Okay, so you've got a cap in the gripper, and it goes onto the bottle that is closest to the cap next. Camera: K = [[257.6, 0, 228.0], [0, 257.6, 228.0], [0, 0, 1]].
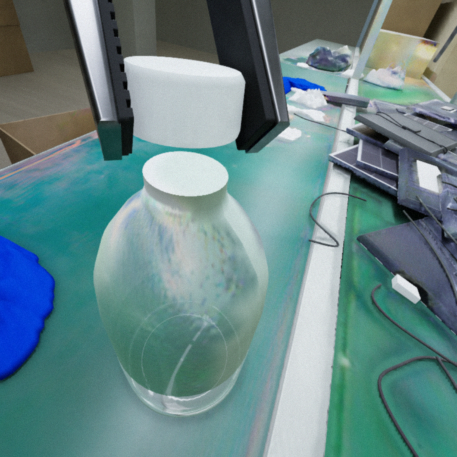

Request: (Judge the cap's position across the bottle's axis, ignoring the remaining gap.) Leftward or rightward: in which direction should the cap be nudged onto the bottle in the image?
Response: Rightward
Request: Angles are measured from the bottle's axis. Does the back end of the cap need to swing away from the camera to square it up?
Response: No
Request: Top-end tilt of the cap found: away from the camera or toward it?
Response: The top end is tilted 5° away from the camera.
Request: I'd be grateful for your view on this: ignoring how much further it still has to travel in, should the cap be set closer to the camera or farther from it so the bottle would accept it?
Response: closer
